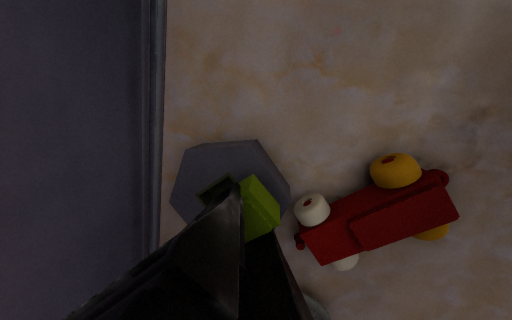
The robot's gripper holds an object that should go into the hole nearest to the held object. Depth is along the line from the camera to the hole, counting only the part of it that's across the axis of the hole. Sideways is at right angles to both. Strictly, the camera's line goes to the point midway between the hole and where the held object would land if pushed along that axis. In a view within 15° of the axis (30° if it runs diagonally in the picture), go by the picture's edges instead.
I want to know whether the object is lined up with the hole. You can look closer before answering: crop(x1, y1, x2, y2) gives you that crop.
crop(150, 100, 350, 300)
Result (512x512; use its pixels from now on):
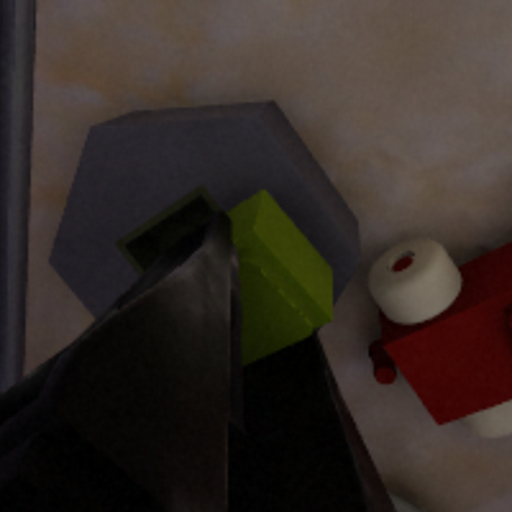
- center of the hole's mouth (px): [192, 262]
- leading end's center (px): [255, 255]
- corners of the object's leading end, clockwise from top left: [178, 241], [264, 187], [333, 269], [246, 312]
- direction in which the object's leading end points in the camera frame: [0.11, -0.42, 0.90]
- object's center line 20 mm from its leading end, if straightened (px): [238, 296]
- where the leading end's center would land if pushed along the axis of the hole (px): [258, 245]

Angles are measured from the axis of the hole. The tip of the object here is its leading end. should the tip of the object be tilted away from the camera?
yes

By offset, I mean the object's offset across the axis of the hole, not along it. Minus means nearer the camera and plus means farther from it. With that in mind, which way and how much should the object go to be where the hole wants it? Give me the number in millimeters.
+16.1 mm

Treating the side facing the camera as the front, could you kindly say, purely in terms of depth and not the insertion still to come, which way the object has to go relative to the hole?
Toward the back

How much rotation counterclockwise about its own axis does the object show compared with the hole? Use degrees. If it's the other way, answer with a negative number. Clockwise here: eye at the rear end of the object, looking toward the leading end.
0.5

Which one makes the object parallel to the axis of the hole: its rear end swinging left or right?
left

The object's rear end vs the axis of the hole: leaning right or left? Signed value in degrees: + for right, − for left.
6.6
